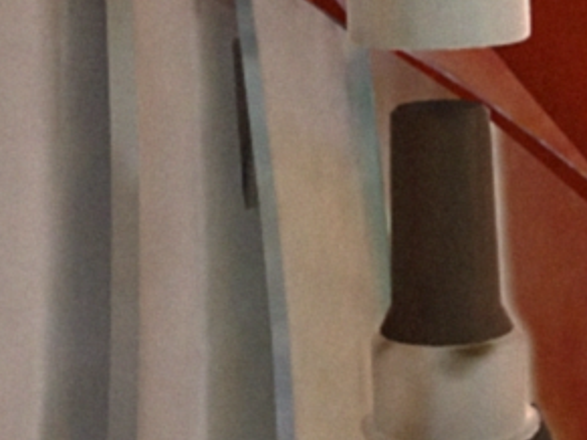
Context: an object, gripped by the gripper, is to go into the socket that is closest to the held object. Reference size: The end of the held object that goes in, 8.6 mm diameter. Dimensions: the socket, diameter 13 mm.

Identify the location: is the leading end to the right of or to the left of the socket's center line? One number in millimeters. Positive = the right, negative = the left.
-0.2
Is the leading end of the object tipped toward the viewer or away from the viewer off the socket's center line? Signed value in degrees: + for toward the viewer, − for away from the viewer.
0
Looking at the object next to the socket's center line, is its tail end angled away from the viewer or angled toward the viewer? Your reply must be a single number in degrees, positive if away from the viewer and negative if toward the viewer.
0
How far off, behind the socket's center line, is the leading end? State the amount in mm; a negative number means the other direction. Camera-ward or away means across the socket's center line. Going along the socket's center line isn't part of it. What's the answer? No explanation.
-1.8
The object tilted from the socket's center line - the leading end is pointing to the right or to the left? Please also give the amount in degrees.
0 deg
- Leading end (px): [439, 105]
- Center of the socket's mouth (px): [439, 38]
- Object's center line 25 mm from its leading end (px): [449, 401]
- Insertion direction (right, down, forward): [-0.04, -0.99, -0.12]
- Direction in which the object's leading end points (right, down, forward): [-0.03, -0.99, -0.12]
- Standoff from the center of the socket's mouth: 5.3 mm
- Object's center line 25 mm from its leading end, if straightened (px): [451, 400]
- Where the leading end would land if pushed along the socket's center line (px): [436, 41]
